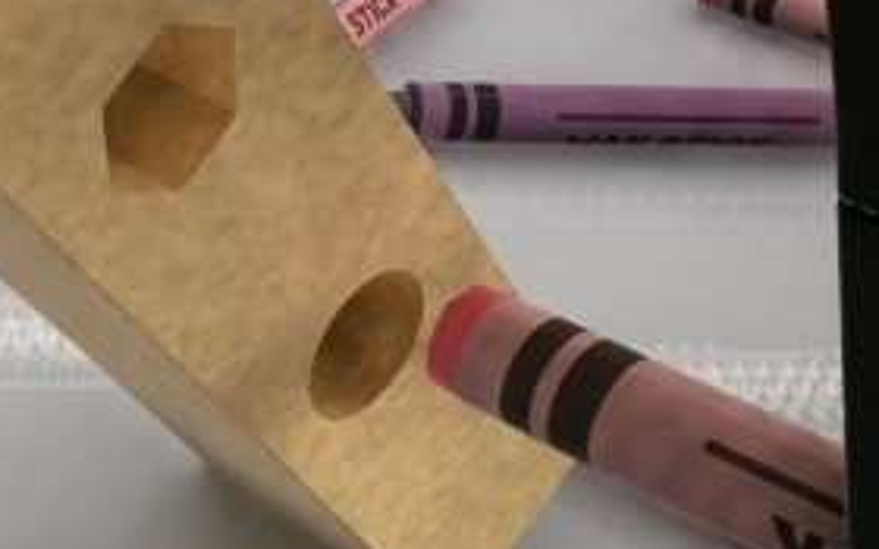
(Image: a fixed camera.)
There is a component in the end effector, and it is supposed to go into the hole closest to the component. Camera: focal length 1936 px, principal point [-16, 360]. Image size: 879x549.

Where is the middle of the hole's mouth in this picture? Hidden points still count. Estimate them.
[367, 346]

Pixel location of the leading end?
[457, 334]

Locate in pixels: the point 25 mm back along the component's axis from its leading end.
[778, 489]

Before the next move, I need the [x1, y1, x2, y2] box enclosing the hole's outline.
[309, 269, 423, 420]

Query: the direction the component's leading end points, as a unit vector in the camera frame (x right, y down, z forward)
[-0.64, -0.40, 0.65]

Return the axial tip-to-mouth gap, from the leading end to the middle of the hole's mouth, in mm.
7.1 mm

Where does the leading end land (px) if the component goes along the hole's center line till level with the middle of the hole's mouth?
[381, 291]

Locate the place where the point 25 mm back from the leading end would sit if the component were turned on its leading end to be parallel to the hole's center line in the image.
[771, 509]

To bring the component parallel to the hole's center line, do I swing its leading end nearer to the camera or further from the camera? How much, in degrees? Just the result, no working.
nearer, 1°

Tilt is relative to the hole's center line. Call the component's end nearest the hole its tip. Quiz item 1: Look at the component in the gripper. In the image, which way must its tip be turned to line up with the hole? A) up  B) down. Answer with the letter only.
A

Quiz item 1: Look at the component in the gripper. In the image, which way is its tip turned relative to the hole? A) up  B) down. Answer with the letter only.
B

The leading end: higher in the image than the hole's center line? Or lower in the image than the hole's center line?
higher

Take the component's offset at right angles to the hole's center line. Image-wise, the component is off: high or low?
High

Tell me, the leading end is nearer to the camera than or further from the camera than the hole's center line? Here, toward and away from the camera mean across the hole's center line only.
nearer

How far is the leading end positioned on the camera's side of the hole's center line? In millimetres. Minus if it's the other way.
+2.3
